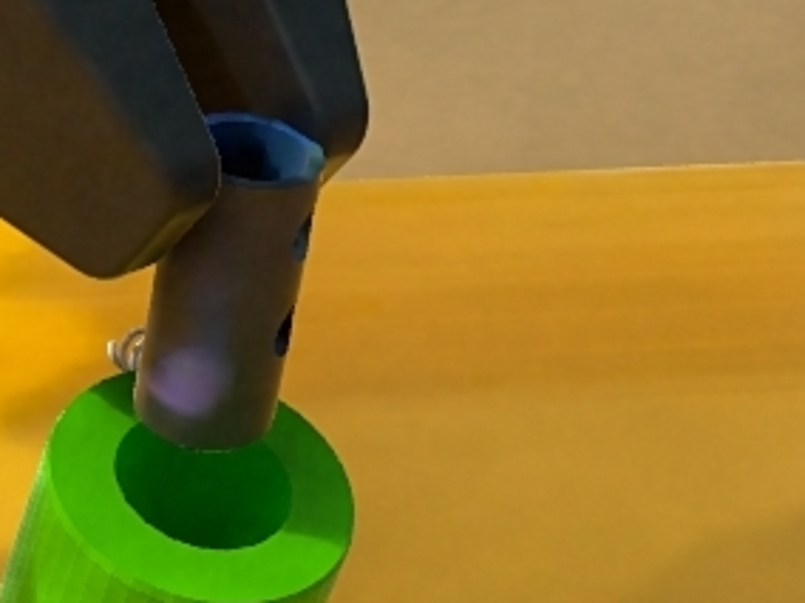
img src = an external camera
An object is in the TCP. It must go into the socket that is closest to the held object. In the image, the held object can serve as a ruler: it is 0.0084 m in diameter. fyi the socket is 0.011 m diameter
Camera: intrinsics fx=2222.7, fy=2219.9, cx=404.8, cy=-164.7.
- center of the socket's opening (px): x=204, y=478
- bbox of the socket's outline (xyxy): [114, 411, 292, 549]
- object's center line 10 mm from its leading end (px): x=229, y=269
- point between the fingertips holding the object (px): x=244, y=213
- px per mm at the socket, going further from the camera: 11.8
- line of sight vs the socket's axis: 47 degrees
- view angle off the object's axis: 54 degrees
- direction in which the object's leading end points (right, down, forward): [-0.18, 0.92, 0.36]
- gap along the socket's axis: 4 mm
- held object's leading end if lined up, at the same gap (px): x=221, y=431
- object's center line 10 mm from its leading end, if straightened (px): x=249, y=284
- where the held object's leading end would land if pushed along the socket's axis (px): x=186, y=457
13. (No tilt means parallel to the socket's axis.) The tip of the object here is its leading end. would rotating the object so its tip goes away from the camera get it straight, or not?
yes
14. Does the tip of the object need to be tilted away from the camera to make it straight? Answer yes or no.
yes
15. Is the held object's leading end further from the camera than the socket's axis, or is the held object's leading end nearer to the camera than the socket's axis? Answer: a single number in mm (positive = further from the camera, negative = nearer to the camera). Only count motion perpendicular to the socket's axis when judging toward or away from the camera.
1
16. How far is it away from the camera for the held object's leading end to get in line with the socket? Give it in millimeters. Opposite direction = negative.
-1
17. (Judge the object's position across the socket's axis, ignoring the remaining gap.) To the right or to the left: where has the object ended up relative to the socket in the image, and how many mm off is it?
To the left, 1 mm
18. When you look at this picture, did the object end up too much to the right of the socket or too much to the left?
left
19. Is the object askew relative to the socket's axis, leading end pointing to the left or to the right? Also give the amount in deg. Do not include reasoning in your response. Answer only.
8 degrees right
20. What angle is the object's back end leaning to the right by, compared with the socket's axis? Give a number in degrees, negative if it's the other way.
-8
